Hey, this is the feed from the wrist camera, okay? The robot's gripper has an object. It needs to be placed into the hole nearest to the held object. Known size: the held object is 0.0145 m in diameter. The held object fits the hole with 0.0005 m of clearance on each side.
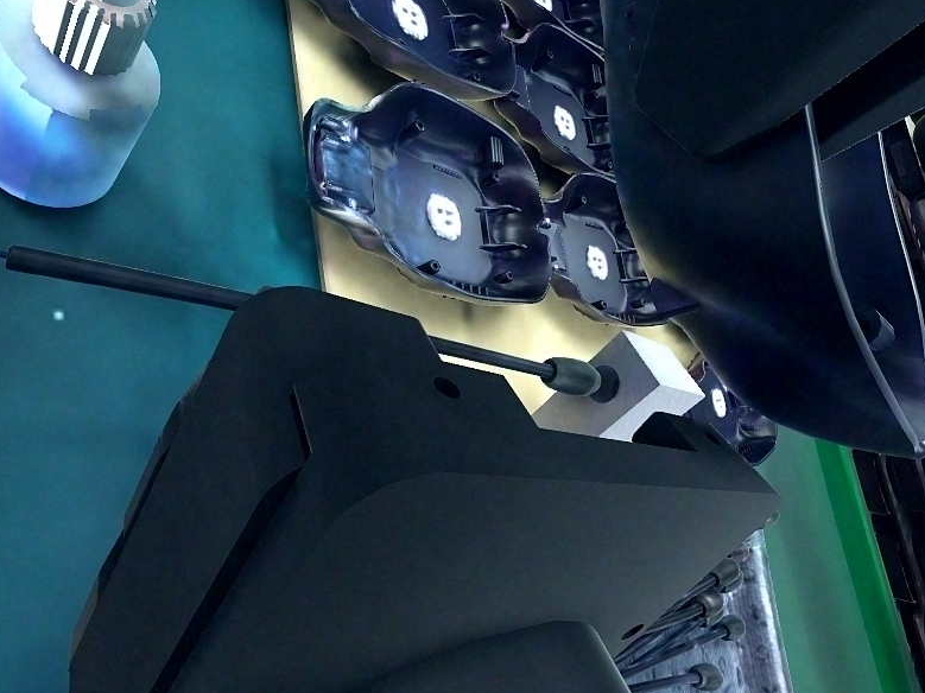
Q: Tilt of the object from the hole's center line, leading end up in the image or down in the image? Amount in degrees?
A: Up, 0.6 degrees

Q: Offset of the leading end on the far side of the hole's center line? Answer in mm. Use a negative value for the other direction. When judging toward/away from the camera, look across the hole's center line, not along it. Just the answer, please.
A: 4

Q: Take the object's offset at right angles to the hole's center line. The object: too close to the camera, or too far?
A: Too far
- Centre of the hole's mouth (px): (602, 384)
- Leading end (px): (591, 381)
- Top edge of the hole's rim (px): (607, 365)
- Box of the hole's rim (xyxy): [587, 365, 619, 403]
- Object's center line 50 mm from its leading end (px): (506, 363)
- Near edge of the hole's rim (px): (619, 387)
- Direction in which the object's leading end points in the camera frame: [0.72, 0.18, 0.67]
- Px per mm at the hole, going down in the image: 2.5
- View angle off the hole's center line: 34.7 degrees
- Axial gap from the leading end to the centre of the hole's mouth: 2 mm
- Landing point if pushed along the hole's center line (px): (594, 382)
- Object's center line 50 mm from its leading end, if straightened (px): (507, 361)
